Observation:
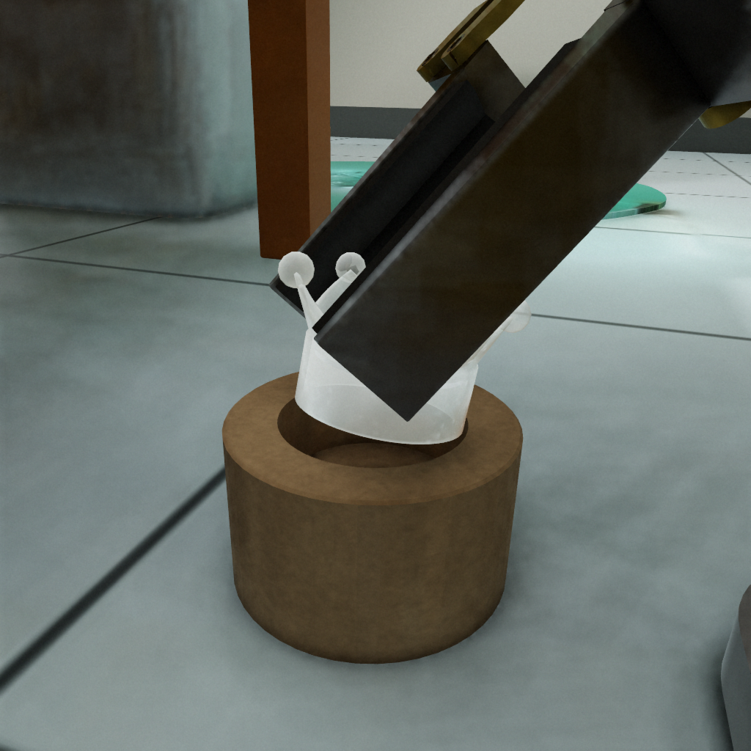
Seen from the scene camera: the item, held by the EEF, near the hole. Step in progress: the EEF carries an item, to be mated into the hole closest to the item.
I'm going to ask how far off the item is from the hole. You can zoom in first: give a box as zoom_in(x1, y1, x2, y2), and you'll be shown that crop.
zoom_in(190, 240, 540, 590)
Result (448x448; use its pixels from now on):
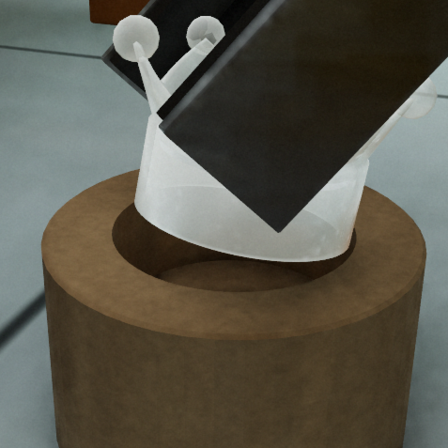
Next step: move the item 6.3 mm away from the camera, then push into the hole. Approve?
Not yet. Tilt the item's tail end 9.9° left and 8.4° towards the camera, pivoting on its bottom. Then make that move, and guide it straight in.
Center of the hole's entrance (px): (234, 228)
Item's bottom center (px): (242, 219)
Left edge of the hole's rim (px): (113, 225)
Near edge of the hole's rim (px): (232, 292)
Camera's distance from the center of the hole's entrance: 15.7 cm
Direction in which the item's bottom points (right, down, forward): [-0.19, 0.95, 0.25]
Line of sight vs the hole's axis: 63.1°
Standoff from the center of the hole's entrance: 5.0 mm
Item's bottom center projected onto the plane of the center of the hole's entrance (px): (241, 244)
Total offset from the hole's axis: 6.5 mm
